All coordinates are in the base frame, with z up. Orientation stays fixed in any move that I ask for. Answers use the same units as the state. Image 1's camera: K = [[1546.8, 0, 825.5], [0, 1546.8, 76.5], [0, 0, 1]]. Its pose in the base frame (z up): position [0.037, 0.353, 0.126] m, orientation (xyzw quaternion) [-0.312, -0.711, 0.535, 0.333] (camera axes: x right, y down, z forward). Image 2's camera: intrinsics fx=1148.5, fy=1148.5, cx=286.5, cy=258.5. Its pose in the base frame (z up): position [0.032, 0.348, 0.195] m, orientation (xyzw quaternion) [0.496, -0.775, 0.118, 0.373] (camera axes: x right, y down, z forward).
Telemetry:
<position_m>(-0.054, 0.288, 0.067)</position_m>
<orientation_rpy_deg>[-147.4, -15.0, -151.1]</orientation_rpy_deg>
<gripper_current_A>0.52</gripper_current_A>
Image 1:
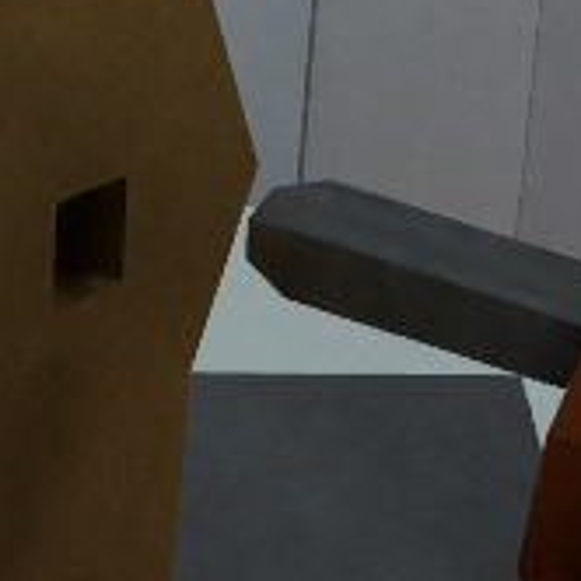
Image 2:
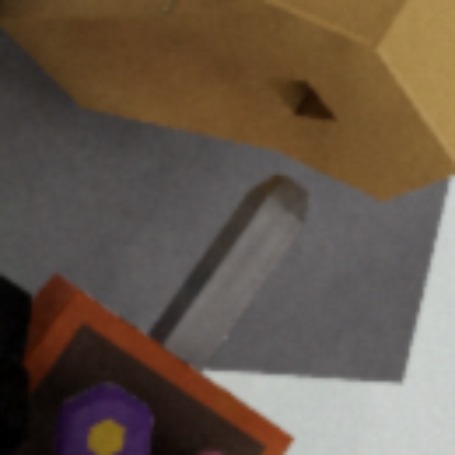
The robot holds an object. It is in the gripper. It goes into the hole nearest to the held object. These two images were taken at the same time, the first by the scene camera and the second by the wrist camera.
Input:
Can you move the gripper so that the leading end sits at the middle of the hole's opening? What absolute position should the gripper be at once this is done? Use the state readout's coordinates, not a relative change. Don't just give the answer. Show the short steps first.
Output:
Now at (-0.054, 0.288, 0.067)
Move by (0.009, -0.007, -0.002)
x: -0.054 + 0.009 = -0.045
y: 0.288 - 0.007 = 0.281
z: 0.067 - 0.002 = 0.065
=> (-0.045, 0.281, 0.065)
